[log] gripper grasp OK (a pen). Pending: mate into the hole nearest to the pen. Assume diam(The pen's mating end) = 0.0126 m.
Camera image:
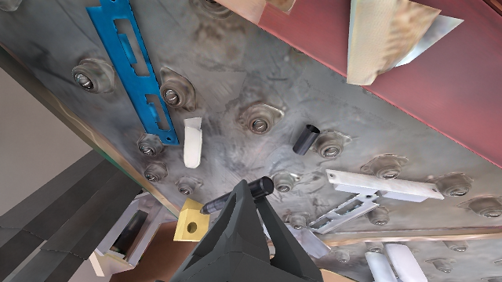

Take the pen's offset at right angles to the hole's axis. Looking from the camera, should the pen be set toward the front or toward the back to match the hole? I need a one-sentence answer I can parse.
It should be set toward the front.
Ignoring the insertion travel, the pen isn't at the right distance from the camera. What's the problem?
It's too far from the camera.
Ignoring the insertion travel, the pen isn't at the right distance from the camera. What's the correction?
Bring it closer to the camera.
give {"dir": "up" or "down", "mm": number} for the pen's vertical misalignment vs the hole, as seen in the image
{"dir": "up", "mm": 15.7}
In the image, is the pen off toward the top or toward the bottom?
Top
